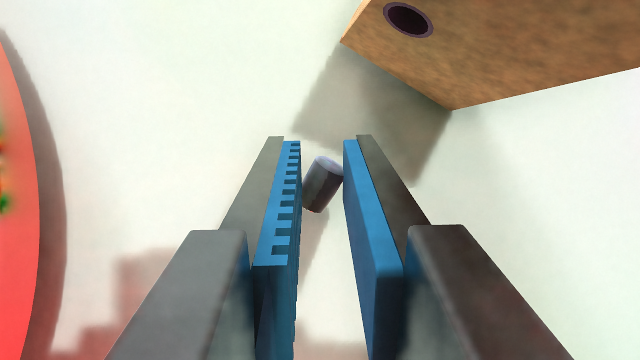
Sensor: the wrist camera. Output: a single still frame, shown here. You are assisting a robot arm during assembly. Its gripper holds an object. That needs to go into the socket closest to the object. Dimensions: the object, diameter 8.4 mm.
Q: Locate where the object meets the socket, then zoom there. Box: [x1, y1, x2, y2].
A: [180, 0, 500, 320]
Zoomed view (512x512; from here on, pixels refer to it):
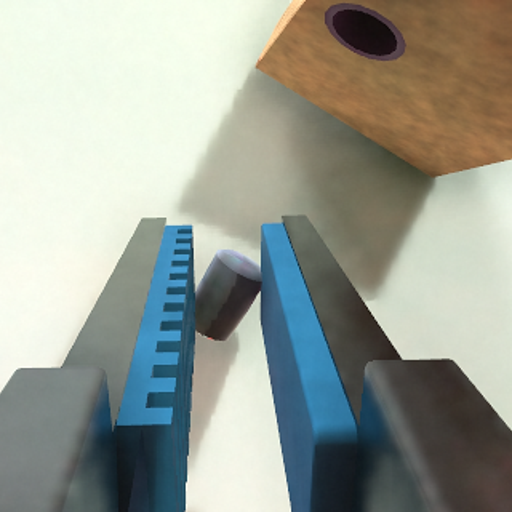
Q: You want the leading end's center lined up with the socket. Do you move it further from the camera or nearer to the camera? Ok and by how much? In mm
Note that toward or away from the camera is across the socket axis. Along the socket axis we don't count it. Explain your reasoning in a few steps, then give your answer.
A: Leading end at (243, 261), socket at (364, 33)
Gap along the axis ≈ 35.4 mm
Pushed straight in, it lands at (354, 52)
Its miss has a component of 21.5 px further from the camera
Scale that way ≈ 3.48 px/mm
Offset = 21.5 / 3.48 = 6.2 mm
Final answer: Nearer, 6.2 mm
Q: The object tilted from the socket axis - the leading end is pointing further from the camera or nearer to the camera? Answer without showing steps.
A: Nearer
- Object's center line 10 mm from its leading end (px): (212, 316)
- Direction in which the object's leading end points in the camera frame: [0.46, -0.82, -0.35]
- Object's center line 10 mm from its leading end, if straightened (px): (212, 321)
